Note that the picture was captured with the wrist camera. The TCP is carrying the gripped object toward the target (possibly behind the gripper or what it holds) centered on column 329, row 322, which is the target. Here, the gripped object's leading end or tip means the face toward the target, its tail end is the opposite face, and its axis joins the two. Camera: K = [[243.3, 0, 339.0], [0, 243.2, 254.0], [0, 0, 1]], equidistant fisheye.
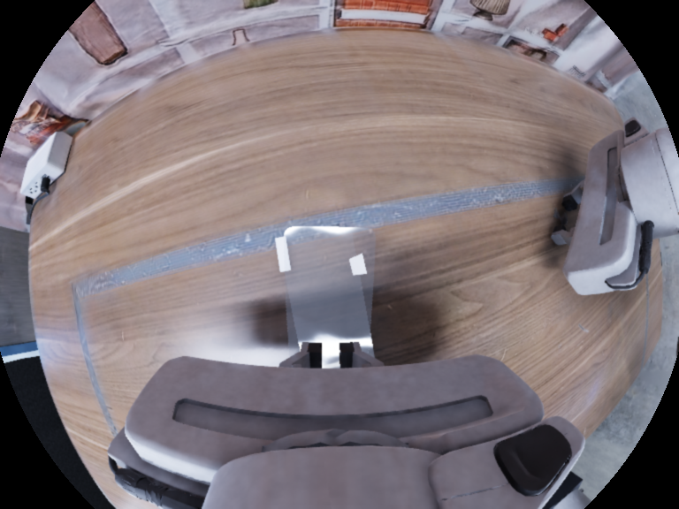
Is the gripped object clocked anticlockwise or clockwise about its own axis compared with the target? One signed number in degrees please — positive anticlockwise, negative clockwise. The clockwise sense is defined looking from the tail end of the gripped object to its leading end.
-10.9
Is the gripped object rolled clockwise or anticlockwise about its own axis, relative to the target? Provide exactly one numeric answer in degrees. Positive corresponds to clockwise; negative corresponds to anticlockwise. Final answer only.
10.9
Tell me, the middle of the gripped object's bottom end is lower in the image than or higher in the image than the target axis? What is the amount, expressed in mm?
Lower, 4 mm
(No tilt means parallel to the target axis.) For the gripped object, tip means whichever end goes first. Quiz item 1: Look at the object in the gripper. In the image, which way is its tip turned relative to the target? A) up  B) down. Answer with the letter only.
A
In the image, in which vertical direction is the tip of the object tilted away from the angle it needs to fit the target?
Up
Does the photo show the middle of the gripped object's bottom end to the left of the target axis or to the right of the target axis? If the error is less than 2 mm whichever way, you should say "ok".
ok
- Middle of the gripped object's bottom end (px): [328, 333]
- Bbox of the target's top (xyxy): [274, 224, 381, 408]
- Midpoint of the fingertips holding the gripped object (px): [330, 349]
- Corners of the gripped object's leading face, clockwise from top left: [283, 226], [375, 227], [363, 404], [294, 404]
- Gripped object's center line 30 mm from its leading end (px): [329, 356]
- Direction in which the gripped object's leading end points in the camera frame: [-0.04, -0.18, 0.98]
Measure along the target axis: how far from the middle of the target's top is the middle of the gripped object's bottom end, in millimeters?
Can't tell exactly from nearly end-on: roughly 16 to 37 mm. A look from the side would help.
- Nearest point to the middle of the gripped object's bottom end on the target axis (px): [329, 328]
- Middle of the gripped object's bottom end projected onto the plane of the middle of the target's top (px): [328, 327]
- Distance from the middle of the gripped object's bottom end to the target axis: 4 mm
